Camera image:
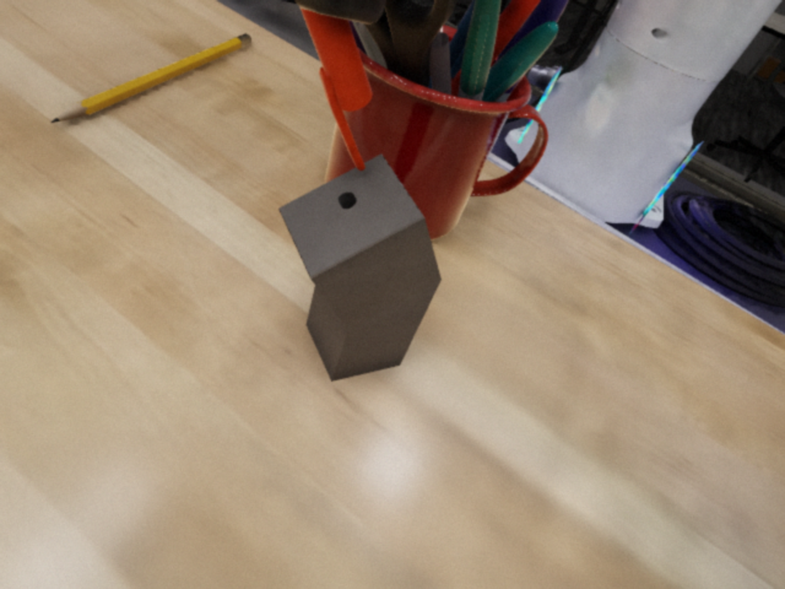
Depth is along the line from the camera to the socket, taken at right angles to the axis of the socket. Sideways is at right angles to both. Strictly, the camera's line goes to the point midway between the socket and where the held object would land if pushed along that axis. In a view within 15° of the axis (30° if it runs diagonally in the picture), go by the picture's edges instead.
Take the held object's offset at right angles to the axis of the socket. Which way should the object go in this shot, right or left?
It should go left.
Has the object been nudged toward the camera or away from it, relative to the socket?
Away from it
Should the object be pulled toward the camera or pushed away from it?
pulled
